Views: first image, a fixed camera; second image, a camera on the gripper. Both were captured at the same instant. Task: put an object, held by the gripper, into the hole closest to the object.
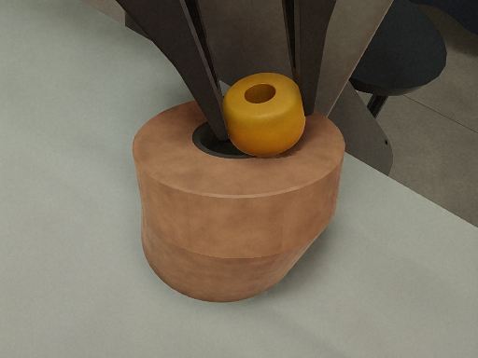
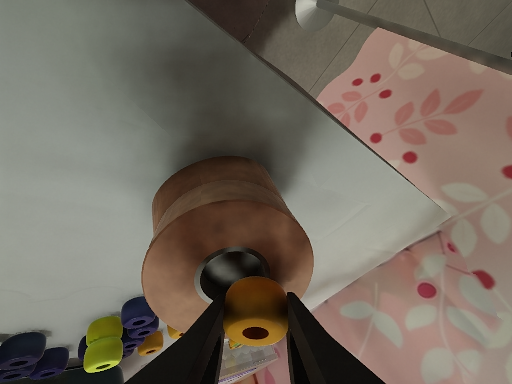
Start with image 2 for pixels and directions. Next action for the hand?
Tilt the object's tail end 13° to the right and 12° nearer to the camera, pivoting on its leading end. Move the object 9.4 mm to the left and 7.4 mm nearer to the camera. Then slide it straight in.

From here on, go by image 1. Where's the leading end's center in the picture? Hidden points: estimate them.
[267, 133]

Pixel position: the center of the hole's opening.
[238, 135]

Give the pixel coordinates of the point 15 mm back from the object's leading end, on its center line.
[261, 101]

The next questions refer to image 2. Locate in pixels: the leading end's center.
[256, 291]

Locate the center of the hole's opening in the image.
[233, 278]

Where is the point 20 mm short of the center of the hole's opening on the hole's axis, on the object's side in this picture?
[238, 315]

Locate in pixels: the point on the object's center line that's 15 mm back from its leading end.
[255, 324]

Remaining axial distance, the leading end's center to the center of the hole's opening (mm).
3.4 mm

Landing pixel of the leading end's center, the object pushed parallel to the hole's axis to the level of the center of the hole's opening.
[255, 286]

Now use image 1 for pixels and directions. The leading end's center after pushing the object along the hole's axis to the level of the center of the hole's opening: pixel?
[267, 141]

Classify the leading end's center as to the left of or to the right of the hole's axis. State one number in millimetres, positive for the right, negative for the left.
10.8

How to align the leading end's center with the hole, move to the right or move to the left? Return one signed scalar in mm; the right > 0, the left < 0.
-10.8
